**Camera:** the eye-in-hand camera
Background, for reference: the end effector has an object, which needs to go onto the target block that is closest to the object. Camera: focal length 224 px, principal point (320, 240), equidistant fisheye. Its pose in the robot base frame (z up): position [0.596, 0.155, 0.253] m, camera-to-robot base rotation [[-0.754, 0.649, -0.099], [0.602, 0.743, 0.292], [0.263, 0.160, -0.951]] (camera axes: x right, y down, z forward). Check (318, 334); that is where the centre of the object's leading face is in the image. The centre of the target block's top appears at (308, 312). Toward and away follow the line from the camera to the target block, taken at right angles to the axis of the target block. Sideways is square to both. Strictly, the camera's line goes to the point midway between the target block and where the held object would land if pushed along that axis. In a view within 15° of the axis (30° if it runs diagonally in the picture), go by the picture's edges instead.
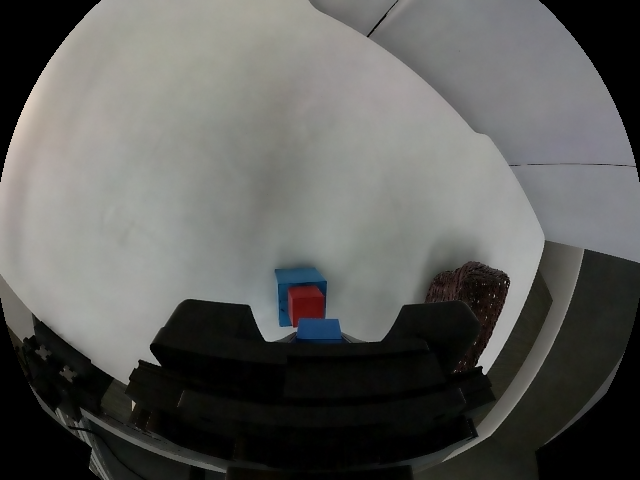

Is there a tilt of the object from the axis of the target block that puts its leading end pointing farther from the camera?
yes
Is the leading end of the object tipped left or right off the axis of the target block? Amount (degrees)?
right, 12.7°
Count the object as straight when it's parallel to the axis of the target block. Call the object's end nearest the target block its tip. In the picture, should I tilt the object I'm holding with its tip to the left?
Yes
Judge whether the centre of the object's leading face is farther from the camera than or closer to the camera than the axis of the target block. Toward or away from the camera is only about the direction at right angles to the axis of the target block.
farther
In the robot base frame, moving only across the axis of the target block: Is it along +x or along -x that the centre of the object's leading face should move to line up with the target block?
-x
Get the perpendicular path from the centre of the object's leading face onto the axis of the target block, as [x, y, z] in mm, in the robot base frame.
[-1.4, -1.4, 0.0]
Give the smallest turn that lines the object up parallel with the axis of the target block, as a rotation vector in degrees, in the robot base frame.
[-11, -10, 0]
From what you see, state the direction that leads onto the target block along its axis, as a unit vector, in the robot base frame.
[0.00, 0.00, -1.00]
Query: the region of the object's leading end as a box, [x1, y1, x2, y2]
[298, 317, 338, 349]
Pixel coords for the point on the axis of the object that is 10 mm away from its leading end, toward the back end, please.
(318, 341)
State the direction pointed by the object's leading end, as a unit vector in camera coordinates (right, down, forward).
[-0.01, -0.13, 0.99]
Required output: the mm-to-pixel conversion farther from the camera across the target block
1.0
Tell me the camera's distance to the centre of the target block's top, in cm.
20.2 cm
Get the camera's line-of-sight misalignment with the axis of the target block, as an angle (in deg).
30.4°
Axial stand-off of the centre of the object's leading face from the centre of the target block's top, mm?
34 mm
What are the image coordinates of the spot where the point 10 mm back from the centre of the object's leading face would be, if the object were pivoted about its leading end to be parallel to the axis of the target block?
(321, 341)
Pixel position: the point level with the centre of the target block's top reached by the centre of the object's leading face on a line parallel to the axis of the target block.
(308, 314)
